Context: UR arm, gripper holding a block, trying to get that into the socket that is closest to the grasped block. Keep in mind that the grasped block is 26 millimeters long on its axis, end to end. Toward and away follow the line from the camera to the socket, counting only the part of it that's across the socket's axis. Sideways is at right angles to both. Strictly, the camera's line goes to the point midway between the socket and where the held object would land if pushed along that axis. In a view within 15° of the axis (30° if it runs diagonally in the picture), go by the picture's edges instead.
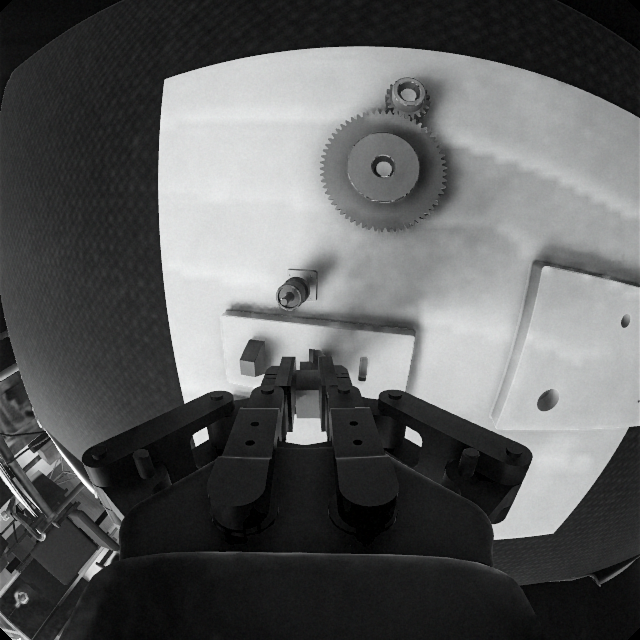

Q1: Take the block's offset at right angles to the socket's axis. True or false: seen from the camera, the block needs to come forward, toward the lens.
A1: True

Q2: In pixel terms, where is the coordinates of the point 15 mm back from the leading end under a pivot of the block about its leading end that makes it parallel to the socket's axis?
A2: [300, 386]

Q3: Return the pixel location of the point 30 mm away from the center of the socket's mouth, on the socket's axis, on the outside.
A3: [304, 391]

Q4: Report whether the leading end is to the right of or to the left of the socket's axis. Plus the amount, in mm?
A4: 2.9 mm left

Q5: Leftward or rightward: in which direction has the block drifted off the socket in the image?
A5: Leftward

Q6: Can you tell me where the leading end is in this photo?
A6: [307, 372]

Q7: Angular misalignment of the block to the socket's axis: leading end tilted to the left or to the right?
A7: Left

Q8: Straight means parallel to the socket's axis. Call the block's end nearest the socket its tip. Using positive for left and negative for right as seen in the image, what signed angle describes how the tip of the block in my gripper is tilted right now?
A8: 16°

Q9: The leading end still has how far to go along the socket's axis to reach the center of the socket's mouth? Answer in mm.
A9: 6.2 mm

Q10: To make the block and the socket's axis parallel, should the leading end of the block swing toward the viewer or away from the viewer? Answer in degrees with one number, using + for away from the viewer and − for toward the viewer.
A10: +4

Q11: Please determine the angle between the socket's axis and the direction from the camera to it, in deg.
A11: 31

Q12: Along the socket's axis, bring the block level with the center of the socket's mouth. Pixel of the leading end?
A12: [310, 367]
